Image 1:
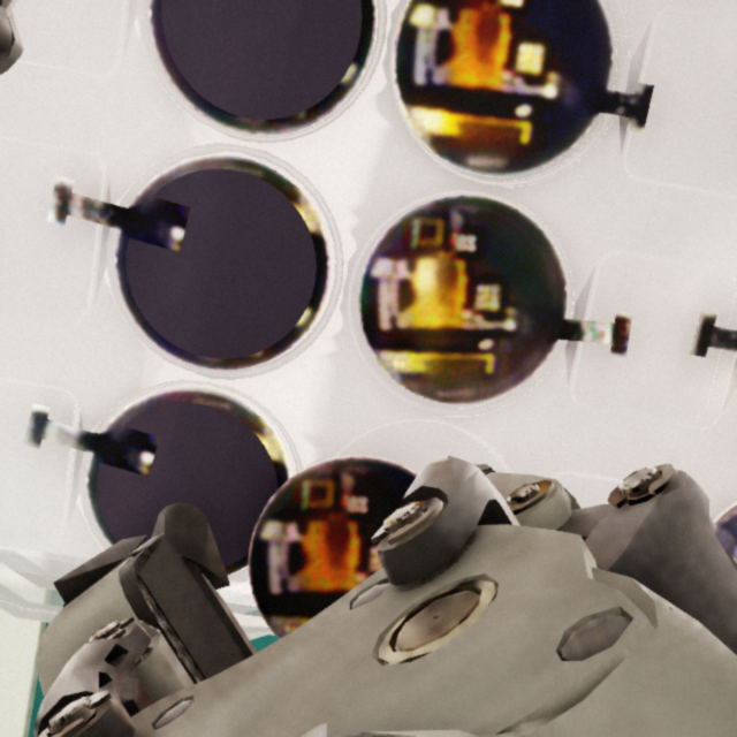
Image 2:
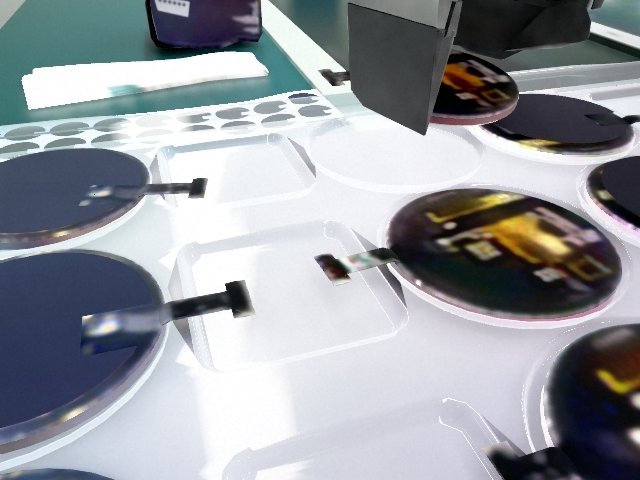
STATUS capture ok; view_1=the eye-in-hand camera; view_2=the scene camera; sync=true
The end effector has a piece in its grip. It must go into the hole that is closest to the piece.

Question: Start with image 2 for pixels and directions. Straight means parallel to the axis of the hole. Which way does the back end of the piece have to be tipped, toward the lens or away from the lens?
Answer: Away from the lens

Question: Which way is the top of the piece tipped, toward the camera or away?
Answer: toward

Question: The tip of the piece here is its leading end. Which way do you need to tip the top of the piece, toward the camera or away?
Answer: away

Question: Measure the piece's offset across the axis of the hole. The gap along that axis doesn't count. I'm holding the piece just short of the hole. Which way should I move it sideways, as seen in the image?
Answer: Left.

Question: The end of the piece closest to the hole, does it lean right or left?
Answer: It leans left.

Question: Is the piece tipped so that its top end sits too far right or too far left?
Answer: right

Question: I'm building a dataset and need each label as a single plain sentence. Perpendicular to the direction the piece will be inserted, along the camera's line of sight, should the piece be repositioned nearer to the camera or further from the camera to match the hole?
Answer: It should be repositioned nearer to the camera.

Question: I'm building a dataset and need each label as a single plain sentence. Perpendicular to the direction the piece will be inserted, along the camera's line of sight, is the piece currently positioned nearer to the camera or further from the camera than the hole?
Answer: It is positioned further from the camera.

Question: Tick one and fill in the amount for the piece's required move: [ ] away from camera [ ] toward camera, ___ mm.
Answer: Toward camera, 11.0 mm
